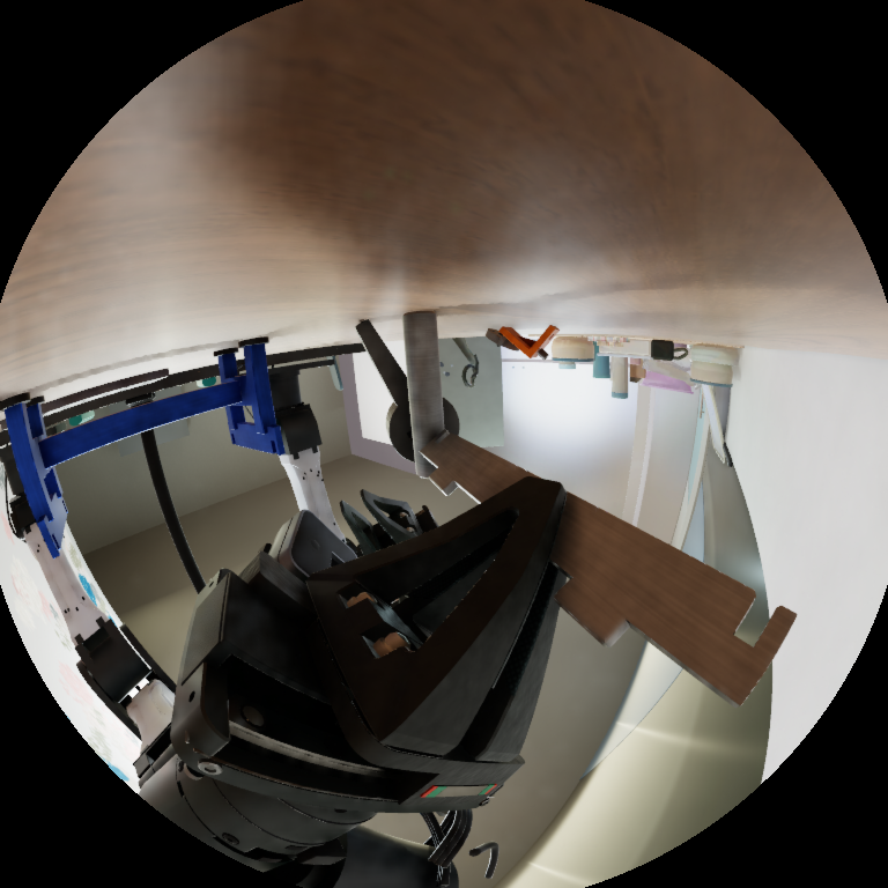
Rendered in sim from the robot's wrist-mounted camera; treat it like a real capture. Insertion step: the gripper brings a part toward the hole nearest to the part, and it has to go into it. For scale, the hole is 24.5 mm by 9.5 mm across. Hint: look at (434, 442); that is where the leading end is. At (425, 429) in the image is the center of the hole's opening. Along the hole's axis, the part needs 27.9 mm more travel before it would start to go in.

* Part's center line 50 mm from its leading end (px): (471, 467)
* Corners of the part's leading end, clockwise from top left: (419, 451), (444, 428), (449, 434), (424, 457)
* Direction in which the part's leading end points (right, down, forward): [-0.36, -0.22, 0.91]
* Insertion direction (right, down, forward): [-0.27, -0.27, 0.92]
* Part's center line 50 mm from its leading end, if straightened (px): (461, 473)
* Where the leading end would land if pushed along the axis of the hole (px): (424, 431)
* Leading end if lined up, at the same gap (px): (435, 440)

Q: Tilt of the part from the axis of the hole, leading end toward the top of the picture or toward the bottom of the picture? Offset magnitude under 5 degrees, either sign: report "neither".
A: neither

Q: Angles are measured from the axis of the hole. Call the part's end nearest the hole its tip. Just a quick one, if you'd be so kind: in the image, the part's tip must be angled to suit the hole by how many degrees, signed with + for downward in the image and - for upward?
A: -2.5°

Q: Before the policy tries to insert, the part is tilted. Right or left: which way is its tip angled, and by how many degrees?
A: Left, 5.1 degrees

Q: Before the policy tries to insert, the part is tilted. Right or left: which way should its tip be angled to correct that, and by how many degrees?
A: Right, 5.1 degrees

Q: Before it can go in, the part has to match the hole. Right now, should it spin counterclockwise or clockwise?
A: clockwise

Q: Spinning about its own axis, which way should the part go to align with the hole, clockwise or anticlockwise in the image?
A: It should go clockwise.

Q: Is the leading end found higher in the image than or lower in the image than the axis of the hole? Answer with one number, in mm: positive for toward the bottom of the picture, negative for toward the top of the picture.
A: 2

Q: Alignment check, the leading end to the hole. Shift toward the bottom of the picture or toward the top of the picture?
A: Up
